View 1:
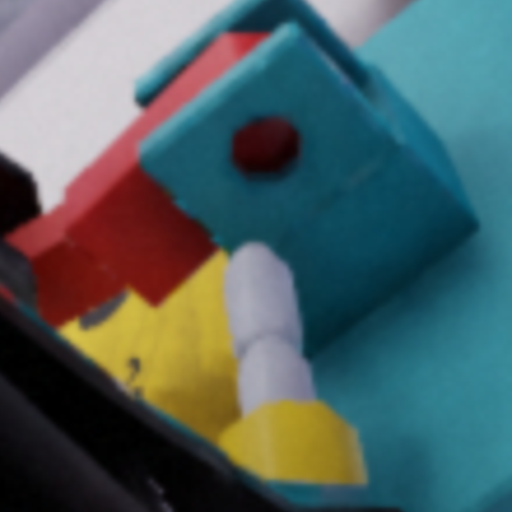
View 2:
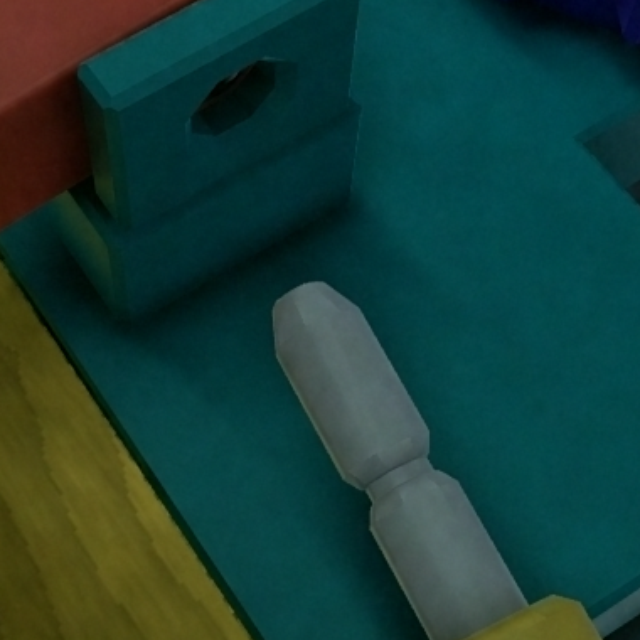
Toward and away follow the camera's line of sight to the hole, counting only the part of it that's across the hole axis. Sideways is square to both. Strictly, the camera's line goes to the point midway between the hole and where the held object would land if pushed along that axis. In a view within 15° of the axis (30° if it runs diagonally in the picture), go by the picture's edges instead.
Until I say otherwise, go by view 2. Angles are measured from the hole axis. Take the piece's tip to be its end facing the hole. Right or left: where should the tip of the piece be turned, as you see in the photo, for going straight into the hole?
left
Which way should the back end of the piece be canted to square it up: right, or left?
It should be canted right.
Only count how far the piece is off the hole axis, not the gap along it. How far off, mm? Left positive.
6 mm
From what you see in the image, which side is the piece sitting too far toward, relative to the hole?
The left
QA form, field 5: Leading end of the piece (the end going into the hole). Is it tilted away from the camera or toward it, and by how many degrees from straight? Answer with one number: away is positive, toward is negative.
-6°
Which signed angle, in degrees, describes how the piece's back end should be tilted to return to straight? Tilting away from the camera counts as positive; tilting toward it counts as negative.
-6°
